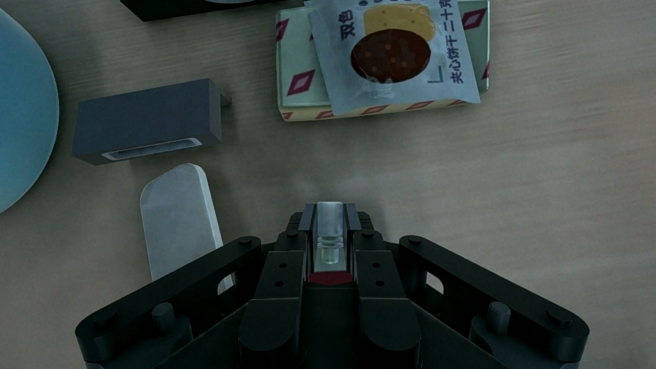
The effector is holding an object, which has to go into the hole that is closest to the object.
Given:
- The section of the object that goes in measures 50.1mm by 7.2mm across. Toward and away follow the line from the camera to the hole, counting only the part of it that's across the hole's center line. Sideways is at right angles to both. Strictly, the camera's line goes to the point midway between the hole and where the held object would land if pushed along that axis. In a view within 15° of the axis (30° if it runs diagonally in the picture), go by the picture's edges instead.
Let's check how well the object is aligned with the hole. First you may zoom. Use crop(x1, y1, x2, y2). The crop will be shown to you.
crop(80, 80, 260, 260)
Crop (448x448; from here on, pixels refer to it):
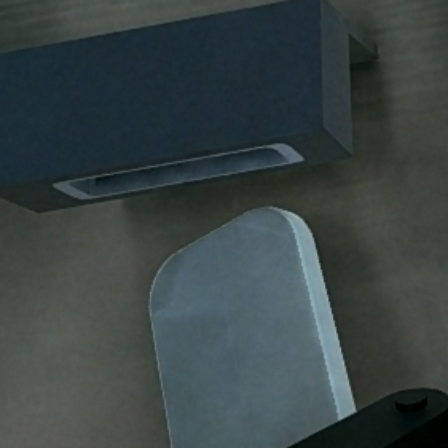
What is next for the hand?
Swing the object's rear end 10° left and 6° away from the camera, pivoting on its leading end. Roll it 16° clockwise, as seen from its rear end. Shift the object 9 mm left and 14 mm towards the camera. Then slide it straight in.
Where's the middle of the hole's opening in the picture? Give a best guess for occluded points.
[179, 172]
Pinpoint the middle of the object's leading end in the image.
[220, 233]
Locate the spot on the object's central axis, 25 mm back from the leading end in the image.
[238, 319]
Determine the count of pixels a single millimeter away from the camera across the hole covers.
1.8
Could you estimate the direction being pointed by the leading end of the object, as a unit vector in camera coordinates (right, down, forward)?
[-0.35, -0.89, 0.29]
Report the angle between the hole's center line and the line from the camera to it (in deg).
64
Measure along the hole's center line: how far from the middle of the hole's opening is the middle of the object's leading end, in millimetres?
10 mm
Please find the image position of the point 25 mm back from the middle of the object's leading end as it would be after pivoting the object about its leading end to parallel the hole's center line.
[218, 324]
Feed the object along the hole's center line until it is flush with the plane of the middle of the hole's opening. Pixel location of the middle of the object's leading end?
[221, 199]
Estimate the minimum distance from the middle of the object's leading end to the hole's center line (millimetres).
17
